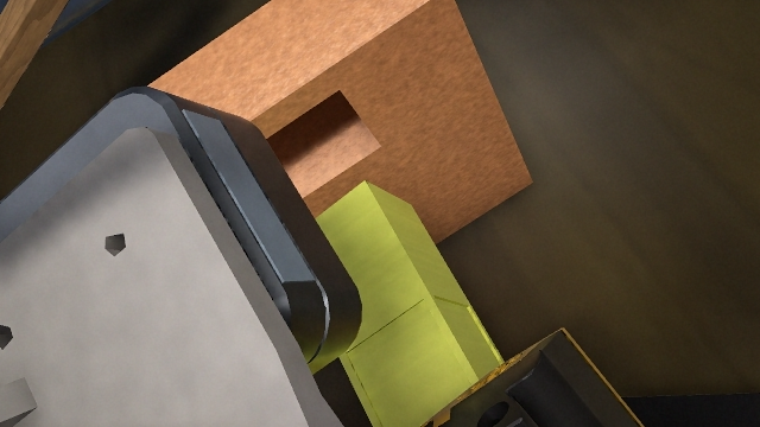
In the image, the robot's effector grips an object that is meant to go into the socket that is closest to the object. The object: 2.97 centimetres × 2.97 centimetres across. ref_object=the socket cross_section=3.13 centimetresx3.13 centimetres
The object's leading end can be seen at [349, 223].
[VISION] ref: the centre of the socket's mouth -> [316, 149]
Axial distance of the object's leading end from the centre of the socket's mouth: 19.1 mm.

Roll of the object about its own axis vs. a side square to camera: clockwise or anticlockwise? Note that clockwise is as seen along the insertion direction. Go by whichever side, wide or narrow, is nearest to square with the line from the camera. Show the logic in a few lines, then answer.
Across its leading end, its midline runs from [311, 252] to [389, 193]
Square to the camera, that would run from [304, 247] to [394, 198]
So it's rolled about 19° anticlockwise
So: Anticlockwise
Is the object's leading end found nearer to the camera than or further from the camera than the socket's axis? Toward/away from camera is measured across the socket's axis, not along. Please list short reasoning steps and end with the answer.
Leading end at [349, 223], socket at [316, 149]
Gap along the axis ≈ 19.1 mm
Pushed straight in, it lands at [325, 176]
Its miss has a component of 27.9 px further from the camera
Scale that way ≈ 2.1 px/mm
Offset = 27.9 / 2.1 = 13.3 mm
So: Further
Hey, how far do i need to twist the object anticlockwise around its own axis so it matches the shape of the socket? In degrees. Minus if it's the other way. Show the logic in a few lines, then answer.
Across its leading end, its midline runs from [311, 252] to [389, 193]
Matched to the socket, that would run from [307, 250] to [392, 195]
So it's rolled about 11° anticlockwise
So: -11
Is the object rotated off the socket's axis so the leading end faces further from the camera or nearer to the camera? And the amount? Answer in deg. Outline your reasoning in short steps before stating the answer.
Leading end at [349, 223]
50 mm back along its center line: [431, 374]
If it were straight, that would be at [426, 367]
The difference has a component of 9.5 px further from the camera
At about 1.41 px/mm, that's 9.5 / 1.41 = 6.7 mm
Its tail end leans asin(6.7 / 50) = 8° that way, so its leading end points nearer to the camera
So: 8 deg nearer
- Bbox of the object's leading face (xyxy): [283, 180, 411, 259]
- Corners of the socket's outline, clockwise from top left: [244, 153], [339, 89], [381, 146], [296, 202]
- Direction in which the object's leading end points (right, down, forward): [-0.45, -0.79, 0.43]
